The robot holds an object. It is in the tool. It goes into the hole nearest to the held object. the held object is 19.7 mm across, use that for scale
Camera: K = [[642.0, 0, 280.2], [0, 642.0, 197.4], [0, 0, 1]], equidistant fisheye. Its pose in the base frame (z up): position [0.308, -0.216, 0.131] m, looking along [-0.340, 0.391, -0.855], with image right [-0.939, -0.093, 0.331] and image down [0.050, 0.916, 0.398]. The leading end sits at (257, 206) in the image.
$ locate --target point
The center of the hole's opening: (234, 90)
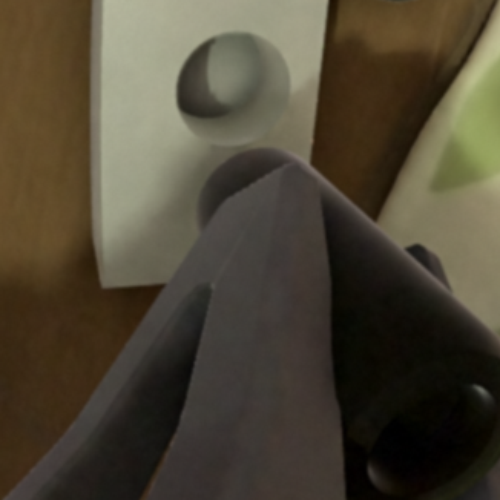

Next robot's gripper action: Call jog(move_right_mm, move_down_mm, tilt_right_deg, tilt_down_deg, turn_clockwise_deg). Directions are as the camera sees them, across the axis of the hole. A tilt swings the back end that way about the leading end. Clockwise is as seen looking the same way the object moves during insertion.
jog(3.4, -11.6, 2, 4, 0)
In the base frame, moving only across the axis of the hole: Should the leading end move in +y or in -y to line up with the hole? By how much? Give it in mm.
-y, 11.8 mm
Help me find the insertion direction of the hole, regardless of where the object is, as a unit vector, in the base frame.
[0.00, 0.00, -1.00]
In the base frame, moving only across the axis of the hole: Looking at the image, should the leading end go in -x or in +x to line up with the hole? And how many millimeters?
-x, 2.3 mm
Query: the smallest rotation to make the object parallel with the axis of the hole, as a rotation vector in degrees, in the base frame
[-3, -2, 0]
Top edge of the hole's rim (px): (233, 31)
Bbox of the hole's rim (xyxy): [175, 31, 290, 146]
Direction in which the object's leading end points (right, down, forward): [-0.30, -0.34, 0.89]
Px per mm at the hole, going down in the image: 5.4
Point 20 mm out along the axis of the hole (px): (269, 123)
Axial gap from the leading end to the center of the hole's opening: 24.2 mm
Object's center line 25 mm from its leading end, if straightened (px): (320, 292)
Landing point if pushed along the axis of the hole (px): (218, 152)
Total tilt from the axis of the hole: 4°
